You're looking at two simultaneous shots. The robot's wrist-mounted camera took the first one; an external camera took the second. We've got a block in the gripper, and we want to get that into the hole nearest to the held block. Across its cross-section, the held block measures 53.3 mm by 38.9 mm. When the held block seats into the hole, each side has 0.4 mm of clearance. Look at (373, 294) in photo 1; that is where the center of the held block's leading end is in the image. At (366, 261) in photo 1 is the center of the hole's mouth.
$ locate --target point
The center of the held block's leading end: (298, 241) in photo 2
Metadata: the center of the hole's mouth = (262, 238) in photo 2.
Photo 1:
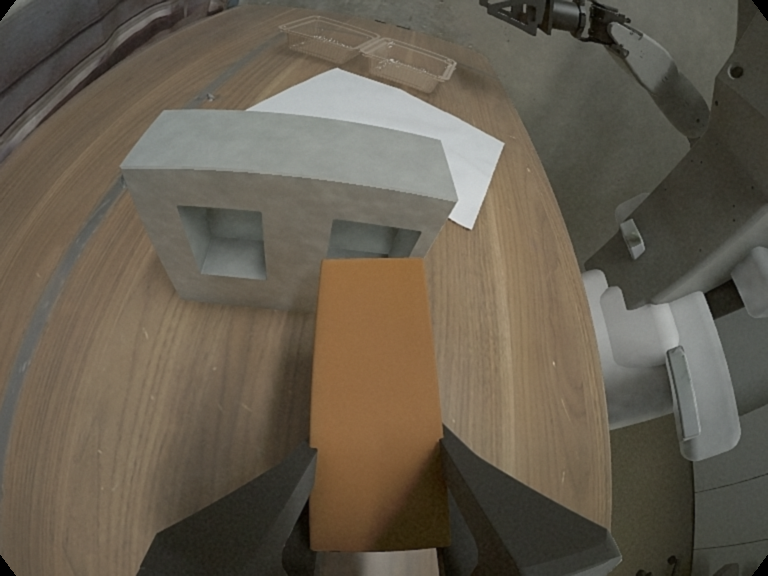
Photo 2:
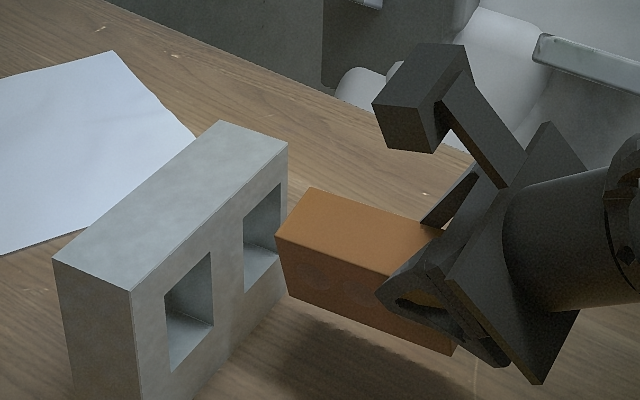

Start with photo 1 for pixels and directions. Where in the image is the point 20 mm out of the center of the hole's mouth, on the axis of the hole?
(366, 296)

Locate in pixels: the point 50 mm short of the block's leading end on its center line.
(376, 407)

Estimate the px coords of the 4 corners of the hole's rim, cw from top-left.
(333, 218), (422, 231), (390, 292), (321, 285)

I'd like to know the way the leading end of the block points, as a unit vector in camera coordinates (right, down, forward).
[-0.04, -0.83, 0.56]

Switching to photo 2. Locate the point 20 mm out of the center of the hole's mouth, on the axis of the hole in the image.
(293, 249)

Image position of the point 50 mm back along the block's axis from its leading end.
(379, 269)

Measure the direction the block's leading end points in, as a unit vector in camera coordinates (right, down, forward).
[-0.87, -0.28, 0.41]

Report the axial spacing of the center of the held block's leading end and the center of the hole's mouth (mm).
22.2 mm

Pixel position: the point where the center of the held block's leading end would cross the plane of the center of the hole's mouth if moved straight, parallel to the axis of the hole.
(264, 228)

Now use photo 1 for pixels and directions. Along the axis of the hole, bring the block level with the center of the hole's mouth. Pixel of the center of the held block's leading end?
(372, 254)

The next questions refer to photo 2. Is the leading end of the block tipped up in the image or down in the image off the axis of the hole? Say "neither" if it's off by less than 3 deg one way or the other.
neither

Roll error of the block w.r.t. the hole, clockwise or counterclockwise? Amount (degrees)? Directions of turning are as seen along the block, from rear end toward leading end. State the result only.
counterclockwise, 13.6 deg

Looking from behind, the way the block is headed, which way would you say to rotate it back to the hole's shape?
Clockwise.

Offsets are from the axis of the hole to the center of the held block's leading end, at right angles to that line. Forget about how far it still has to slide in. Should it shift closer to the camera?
No

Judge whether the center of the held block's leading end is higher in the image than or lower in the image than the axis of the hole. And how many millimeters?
higher, 5.3 mm

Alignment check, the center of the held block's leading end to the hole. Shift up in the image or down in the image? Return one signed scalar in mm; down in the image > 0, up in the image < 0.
5.3

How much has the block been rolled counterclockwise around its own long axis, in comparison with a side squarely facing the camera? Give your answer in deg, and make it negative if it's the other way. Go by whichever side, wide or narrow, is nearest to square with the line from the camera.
-33.8

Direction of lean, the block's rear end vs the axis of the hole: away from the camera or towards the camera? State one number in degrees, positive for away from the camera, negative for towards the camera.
-2.6

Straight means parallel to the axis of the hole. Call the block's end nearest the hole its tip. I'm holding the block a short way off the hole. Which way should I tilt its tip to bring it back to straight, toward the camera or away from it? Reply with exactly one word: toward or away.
toward
